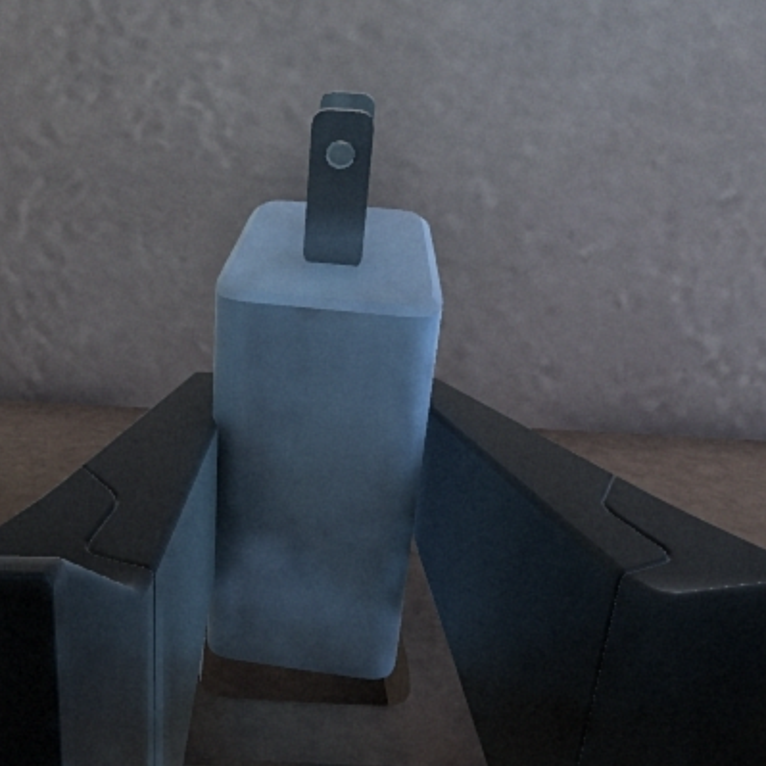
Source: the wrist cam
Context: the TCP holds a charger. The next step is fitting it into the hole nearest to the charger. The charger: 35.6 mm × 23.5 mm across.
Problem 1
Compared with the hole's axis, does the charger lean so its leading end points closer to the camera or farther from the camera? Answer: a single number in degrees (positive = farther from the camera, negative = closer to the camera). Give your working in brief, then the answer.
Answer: If it were straight, the charger would be seen about 52° from end-on
It's seen about 49° from end-on
Its rear end leans 52 - 49 = 3° closer to the camera, so its leading end points farther from the camera
=> 3
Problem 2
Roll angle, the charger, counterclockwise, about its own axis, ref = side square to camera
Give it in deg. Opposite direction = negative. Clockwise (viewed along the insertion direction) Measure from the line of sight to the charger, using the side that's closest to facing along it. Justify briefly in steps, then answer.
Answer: Across its leading end, its midline runs from (225, 559) to (395, 581)
Square to the camera, that would run from (225, 561) to (394, 580)
So it's rolled about 1° clockwise
=> -1
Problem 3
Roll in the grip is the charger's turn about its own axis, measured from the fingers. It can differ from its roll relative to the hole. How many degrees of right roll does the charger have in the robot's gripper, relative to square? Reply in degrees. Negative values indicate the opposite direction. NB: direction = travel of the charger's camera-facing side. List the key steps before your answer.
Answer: Across its leading end, its midline runs from (225, 559) to (395, 581)
Square in the fingers, that would run from (224, 569) to (393, 571)
So it's rolled about 10° left
=> -10
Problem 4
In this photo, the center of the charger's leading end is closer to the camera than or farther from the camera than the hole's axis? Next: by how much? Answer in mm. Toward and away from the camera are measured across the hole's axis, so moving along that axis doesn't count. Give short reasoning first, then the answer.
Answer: Leading end at (309, 570), hole at (299, 590)
Gap along the axis ≈ 2.2 mm
Pushed straight in, it lands at (308, 583)
Its miss has a component of 7.4 px farther from the camera
Scale that way ≈ 4.84 px/mm
Offset = 7.4 / 4.84 = 1.5 mm
=> 1.5 mm farther
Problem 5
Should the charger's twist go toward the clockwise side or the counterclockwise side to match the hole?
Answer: counterclockwise
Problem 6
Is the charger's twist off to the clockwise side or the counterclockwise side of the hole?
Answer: clockwise
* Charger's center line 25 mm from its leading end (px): (321, 412)
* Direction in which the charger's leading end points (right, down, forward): [-0.04, 0.94, 0.35]
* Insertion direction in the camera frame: [-0.06, 0.95, 0.30]
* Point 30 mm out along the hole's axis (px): (316, 392)
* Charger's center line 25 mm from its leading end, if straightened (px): (323, 407)
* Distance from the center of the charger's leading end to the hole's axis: 1.9 mm
